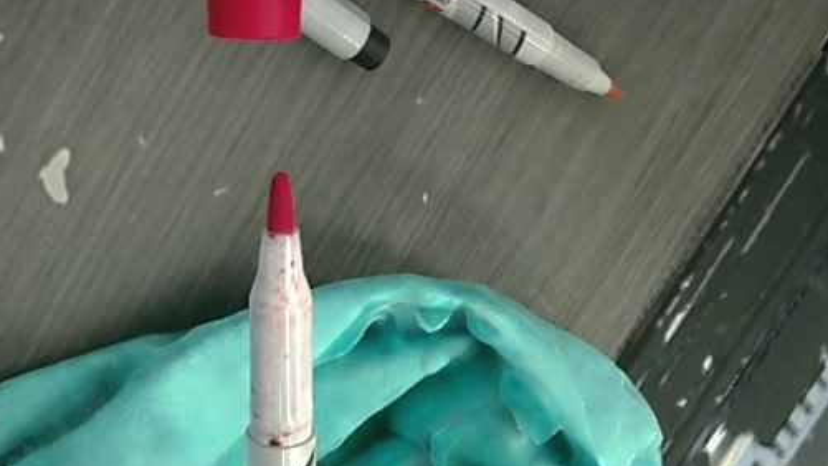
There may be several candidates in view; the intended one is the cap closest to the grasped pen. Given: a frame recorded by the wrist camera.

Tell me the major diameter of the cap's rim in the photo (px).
78
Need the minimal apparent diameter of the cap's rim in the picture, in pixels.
6
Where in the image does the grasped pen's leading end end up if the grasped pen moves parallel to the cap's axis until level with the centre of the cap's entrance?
[282, 39]
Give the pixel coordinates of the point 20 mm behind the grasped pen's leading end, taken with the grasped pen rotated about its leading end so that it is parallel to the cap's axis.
[277, 329]
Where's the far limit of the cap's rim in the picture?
[254, 33]
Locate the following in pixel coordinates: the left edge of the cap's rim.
[214, 35]
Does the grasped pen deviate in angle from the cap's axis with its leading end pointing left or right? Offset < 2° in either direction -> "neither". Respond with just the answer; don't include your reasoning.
neither
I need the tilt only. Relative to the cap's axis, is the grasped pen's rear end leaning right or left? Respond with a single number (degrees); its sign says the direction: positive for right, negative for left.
+1
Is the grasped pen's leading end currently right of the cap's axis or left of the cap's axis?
Right
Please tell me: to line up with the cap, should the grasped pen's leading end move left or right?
Left
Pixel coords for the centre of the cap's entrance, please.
[254, 36]
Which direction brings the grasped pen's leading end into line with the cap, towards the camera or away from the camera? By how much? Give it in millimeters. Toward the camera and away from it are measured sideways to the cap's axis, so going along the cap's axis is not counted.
Hard to tell from this view: somewhere between 2.0 mm towards and 8.0 mm away. I'd look again from closer, or from another side.
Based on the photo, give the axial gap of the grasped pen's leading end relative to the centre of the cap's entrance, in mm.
14.5
